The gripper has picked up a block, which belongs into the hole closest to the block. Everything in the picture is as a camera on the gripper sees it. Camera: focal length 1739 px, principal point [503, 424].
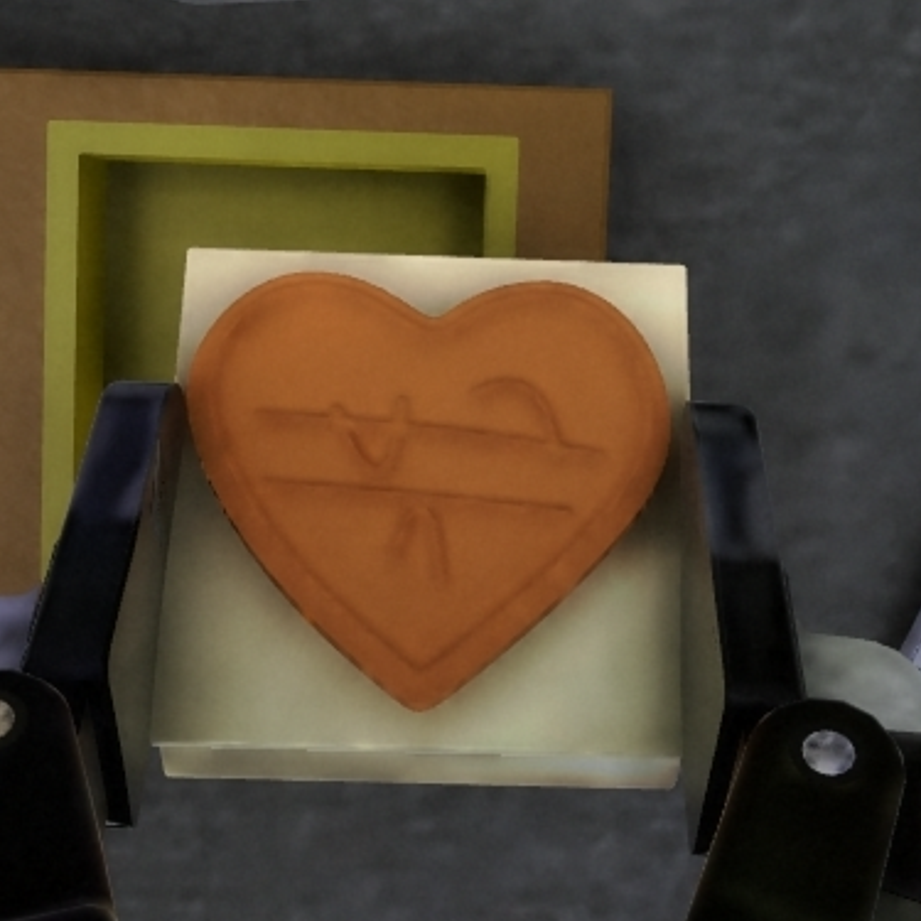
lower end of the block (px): [429, 544]
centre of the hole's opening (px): [275, 363]
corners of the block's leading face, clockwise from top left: [206, 320], [664, 335], [673, 790], [165, 777]
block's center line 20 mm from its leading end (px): [430, 479]
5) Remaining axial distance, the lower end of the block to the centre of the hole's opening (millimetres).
Can't tell exactly when looking along the axis: about 33 to 56 mm. A look from the side would help.
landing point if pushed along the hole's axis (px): [455, 498]
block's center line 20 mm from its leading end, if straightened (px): [410, 576]
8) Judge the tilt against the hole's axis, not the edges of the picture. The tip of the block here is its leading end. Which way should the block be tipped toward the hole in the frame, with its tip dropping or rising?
rising
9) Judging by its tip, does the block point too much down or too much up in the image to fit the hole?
down
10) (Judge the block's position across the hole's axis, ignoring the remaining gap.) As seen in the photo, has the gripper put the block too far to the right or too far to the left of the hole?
It has put it too far to the right.
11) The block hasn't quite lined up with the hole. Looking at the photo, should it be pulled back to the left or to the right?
It should be pulled back to the left.
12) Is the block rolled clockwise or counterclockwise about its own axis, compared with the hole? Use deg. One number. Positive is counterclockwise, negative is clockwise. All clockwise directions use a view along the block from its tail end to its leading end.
+1
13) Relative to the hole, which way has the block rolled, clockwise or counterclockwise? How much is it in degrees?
counterclockwise, 1°
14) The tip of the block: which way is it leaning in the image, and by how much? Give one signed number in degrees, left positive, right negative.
5°
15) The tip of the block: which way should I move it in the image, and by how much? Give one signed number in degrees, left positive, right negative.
-5°
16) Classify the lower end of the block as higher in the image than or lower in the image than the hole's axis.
lower
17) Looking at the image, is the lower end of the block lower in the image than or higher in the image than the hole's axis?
lower
